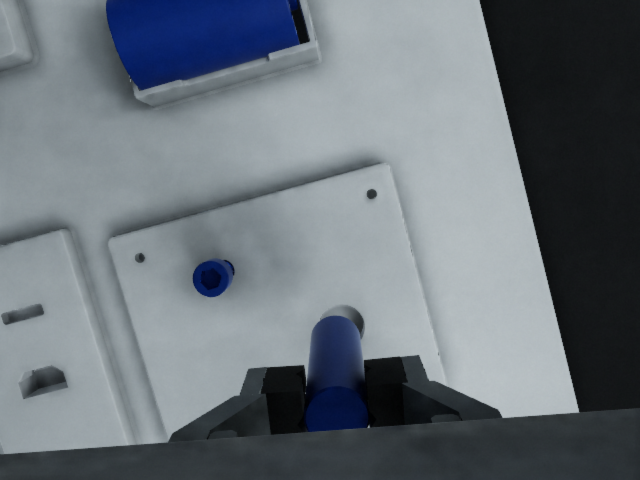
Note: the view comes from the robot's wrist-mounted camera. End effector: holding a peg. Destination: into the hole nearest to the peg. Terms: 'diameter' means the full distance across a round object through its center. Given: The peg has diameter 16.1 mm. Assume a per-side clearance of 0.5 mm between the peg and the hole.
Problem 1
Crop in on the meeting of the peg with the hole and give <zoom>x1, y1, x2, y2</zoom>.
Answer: <zoom>250, 240, 440, 430</zoom>
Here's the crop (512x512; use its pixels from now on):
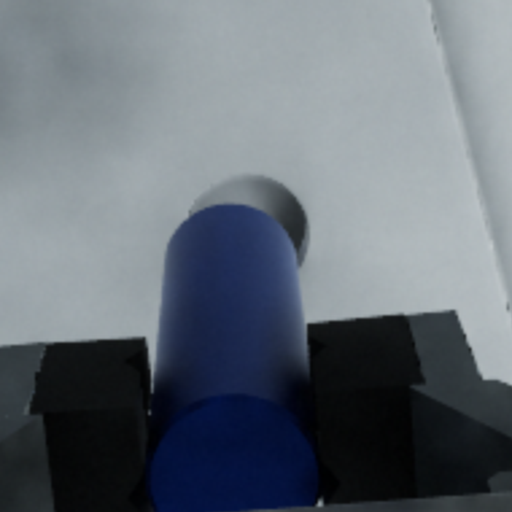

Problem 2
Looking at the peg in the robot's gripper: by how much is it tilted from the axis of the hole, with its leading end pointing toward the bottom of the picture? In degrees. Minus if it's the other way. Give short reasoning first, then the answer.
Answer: Leading end at (230, 264)
30 mm back along its center line: (232, 379)
If it were straight, that would be at (228, 343)
The difference has a component of 37.6 px toward the bottom of the picture
At about 9.56 px/mm, that's 37.6 / 9.56 = 3.9 mm
Its tail end leans asin(3.9 / 30) = 7° that way, so its leading end points toward the top of the picture
Answer: -7

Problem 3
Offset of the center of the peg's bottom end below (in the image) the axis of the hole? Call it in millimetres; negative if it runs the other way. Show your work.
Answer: Leading end at (230, 264), hole at (246, 235)
Gap along the axis ≈ 27.3 mm
Pushed straight in, it lands at (231, 212)
Its miss has a component of 22.3 px toward the top of the picture
Scale that way ≈ 7.02 px/mm
Offset = 22.3 / 7.02 = 3.2 mm
Answer: -3.2

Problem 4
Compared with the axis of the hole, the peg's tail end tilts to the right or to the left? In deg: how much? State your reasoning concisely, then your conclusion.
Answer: Leading end at (230, 264)
30 mm back along its center line: (232, 379)
If it were straight, that would be at (228, 343)
The difference has a component of 3.8 px to the right
At about 9.82 px/mm, that's 3.8 / 9.82 = 0.4 mm
Its tail end leans asin(0.4 / 30) = 1° that way, so its leading end points to the left
Answer: right, 1°
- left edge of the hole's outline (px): (184, 234)
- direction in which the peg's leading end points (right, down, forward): [0.02, -0.22, 0.98]
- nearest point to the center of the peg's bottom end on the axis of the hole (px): (247, 290)
